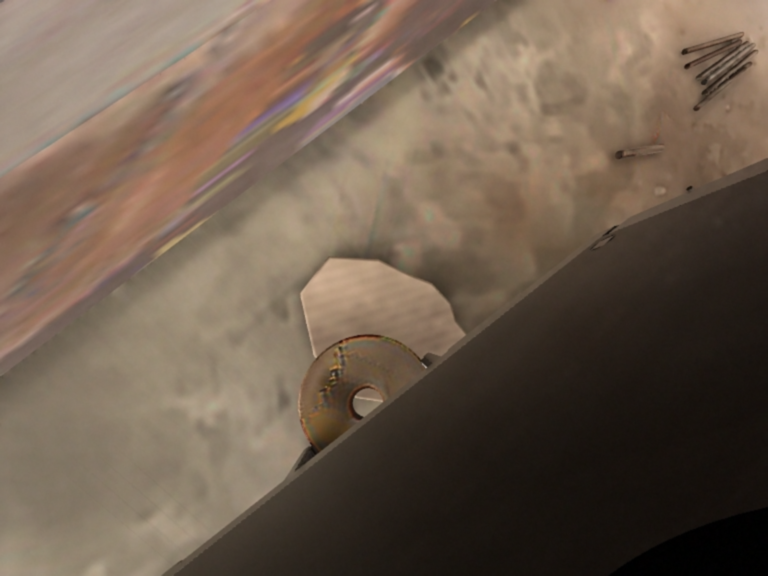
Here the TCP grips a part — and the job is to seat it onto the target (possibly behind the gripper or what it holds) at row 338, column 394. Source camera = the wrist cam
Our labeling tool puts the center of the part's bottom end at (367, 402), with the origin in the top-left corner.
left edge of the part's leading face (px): (299, 404)
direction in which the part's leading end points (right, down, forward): [-0.09, 0.01, 1.00]
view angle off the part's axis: 19°
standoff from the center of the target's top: 37.6 mm
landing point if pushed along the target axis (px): (358, 380)
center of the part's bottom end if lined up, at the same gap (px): (411, 350)
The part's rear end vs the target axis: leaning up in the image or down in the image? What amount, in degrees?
1° up
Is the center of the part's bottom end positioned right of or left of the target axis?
left
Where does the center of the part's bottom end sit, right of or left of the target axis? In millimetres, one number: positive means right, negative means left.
-24.0
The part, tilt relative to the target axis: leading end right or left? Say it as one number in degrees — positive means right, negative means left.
+7
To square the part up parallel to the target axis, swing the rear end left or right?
right
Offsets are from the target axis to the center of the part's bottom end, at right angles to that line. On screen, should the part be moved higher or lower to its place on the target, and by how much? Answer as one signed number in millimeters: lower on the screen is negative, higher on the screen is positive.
+26.2 mm
